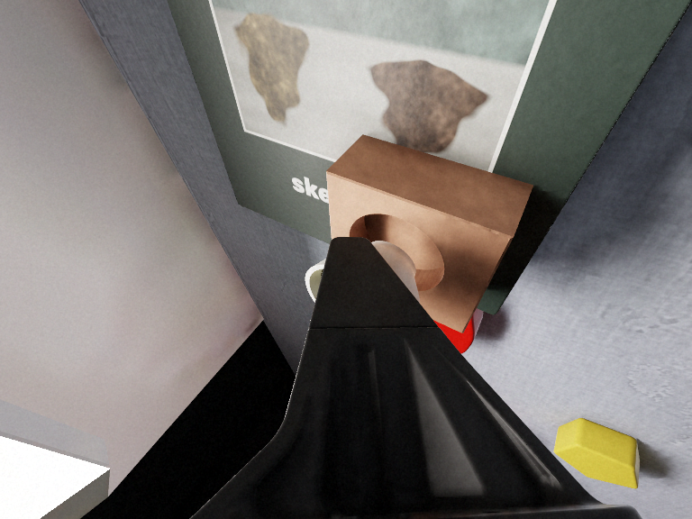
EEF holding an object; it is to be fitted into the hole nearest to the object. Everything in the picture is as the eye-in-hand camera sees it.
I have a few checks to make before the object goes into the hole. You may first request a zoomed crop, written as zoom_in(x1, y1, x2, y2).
zoom_in(330, 160, 500, 330)
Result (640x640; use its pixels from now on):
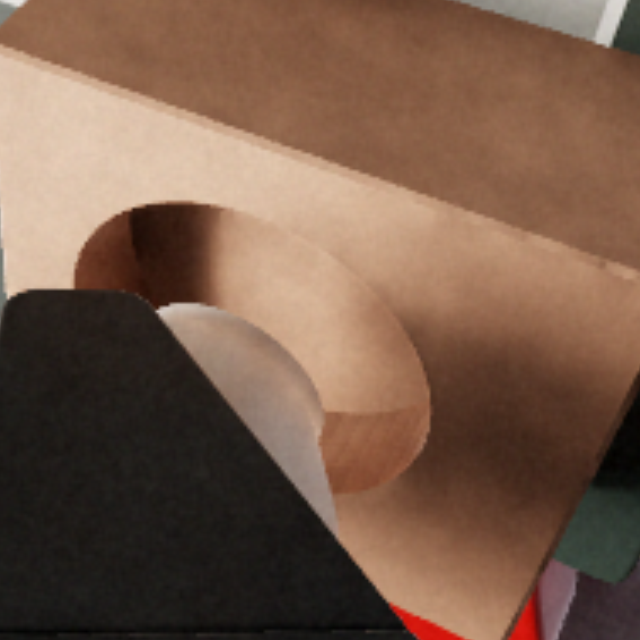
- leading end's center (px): (227, 383)
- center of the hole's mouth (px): (240, 359)
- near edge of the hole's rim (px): (314, 244)
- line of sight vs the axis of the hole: 52.6°
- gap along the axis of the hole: 4.8 mm
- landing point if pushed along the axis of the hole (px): (249, 350)
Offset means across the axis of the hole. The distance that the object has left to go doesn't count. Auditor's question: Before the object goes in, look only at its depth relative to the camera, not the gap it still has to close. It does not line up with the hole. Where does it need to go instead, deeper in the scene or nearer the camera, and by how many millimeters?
Deeper in the scene, 1.9 mm
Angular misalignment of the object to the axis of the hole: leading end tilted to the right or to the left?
right
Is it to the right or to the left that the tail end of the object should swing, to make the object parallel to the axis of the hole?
right
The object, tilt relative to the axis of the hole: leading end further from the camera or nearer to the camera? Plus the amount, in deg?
1.2° nearer
